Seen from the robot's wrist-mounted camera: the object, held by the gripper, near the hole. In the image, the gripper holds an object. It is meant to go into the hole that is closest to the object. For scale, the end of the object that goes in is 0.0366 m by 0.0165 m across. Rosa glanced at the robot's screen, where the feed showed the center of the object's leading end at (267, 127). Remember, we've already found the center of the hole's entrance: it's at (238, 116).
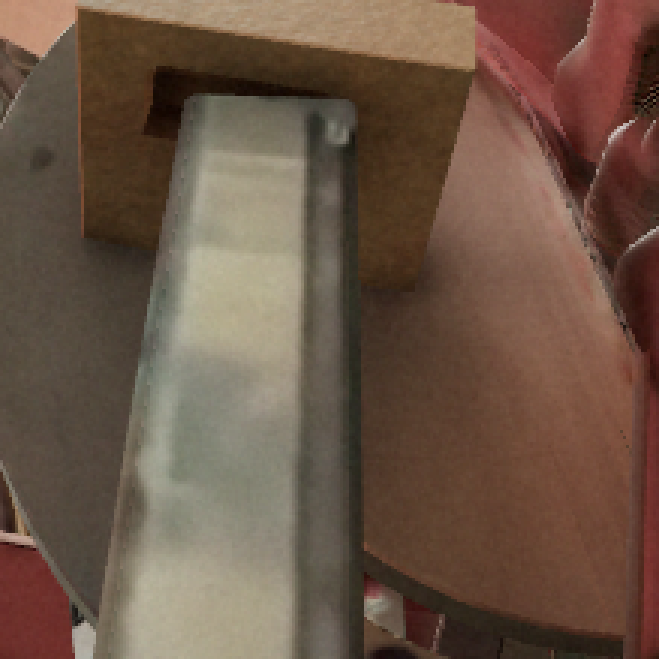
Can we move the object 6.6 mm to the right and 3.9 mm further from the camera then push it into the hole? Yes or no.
No. That move goes the wrong way. Tilt the object's rear end 8 deg to the left and 5 deg further from the camera, pivoting on its leading end. Roll it 2 deg clockwise, as seen from its rear end. Move the object 6.6 mm to the left and 3.9 mm further from the camera. Then slide it straight in.
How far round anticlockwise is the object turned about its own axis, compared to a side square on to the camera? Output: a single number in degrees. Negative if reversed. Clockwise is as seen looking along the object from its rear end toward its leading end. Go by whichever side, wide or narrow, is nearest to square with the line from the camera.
-4
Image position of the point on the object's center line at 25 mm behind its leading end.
(269, 210)
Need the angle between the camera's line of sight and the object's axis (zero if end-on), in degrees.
40 deg
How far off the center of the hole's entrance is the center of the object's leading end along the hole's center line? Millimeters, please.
5.4 mm
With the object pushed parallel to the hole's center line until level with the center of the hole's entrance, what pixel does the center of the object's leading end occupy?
(271, 109)
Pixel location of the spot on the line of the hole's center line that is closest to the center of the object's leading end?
(233, 133)
